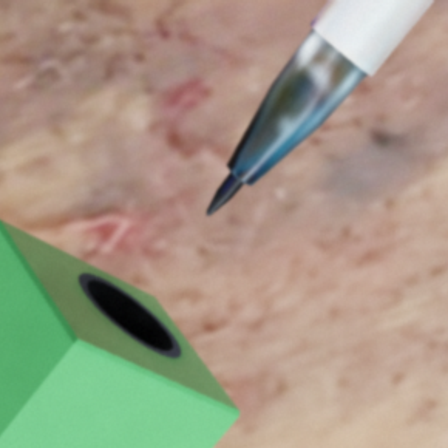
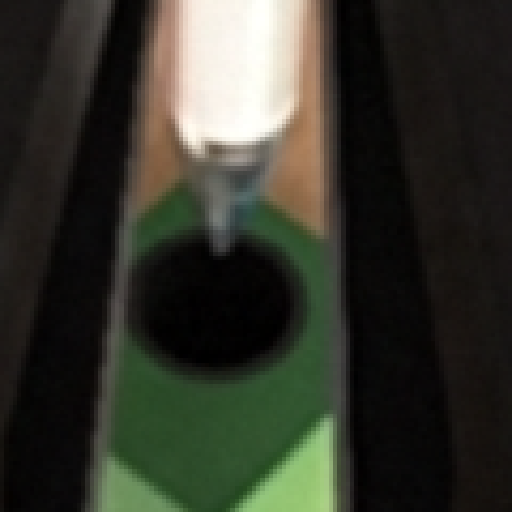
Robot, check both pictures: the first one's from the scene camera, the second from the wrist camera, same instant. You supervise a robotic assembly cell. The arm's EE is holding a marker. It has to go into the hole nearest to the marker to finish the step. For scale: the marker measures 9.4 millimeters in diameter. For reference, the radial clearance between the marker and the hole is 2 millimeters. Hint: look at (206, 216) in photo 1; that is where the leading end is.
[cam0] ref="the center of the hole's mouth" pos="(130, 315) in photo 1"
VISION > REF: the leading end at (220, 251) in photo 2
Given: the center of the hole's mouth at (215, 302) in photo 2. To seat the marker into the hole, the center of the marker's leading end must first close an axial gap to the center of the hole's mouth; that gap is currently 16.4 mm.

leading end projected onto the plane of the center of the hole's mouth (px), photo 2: (216, 336)
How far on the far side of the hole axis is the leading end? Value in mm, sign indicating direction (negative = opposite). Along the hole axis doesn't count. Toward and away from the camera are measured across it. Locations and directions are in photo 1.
-3.4
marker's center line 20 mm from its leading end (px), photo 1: (312, 84)
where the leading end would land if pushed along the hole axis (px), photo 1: (123, 319)
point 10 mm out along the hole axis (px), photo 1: (179, 254)
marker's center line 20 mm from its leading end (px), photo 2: (228, 124)
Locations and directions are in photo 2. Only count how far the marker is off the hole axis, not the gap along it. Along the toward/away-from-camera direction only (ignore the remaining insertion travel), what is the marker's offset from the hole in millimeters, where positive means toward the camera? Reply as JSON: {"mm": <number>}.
{"mm": 3.4}
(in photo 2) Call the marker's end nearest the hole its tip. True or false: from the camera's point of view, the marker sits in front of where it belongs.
True
